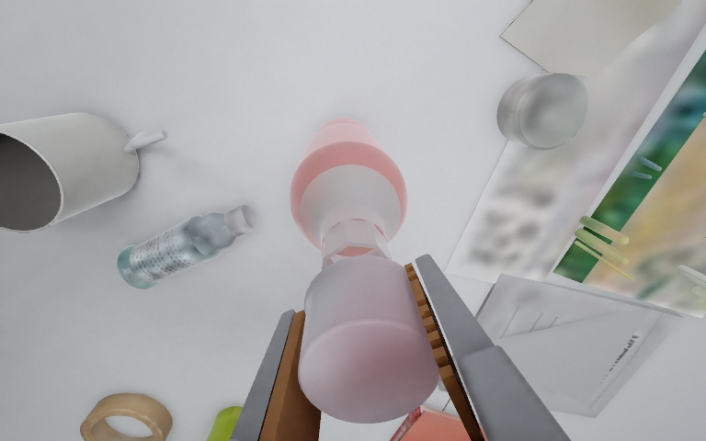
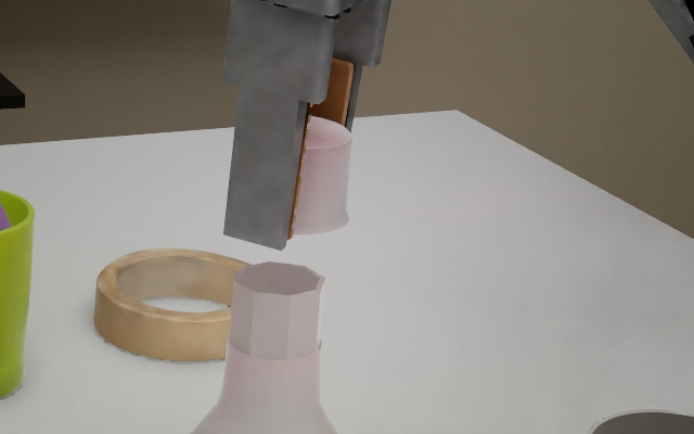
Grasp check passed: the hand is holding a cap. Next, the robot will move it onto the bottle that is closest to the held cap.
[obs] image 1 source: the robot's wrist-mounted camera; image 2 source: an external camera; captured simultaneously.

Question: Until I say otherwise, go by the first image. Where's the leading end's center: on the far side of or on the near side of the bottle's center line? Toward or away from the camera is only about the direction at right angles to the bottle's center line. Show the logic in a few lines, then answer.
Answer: The first image: leading end at (363, 307), bottle at (356, 274)
The second image: leading end at (287, 213), bottle at (279, 279)
Let g be the gap along the axis, d the offset away from the first image's camera, and s the offset to the right in the first image
s ≈ 0.9 mm
In the first image it looks 8.7 mm out along the axis: 0.54 g + 0.84 d - 0.01 s = 8.7
In the second image it looks 16.9 mm out along the axis: 0.92 g + 0.24 d - 0.3 s = 16.9
Solving: g = 19.2 mm, d = -2.0 mm
So: Near side

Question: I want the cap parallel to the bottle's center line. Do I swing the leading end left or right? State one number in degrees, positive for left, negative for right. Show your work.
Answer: Leading end at (363, 307)
20 mm back along its center line: (369, 368)
If it were straight, that would be at (370, 367)
The difference has a component of 1.0 px left
At about 4.77 px/mm, that's 1.0 / 4.77 = 0.2 mm
Its rear end leans asin(0.2 / 20) = 1° that way, so its leading end points right
So: 1
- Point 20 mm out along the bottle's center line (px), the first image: (361, 315)
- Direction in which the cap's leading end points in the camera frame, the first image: [-0.03, -0.40, 0.92]
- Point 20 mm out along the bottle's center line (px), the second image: (284, 206)
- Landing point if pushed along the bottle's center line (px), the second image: (282, 282)
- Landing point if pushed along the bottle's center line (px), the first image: (359, 269)

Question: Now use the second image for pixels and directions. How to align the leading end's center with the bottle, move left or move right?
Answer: Left

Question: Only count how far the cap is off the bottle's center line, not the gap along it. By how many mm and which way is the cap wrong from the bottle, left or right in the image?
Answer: 0.9 mm right
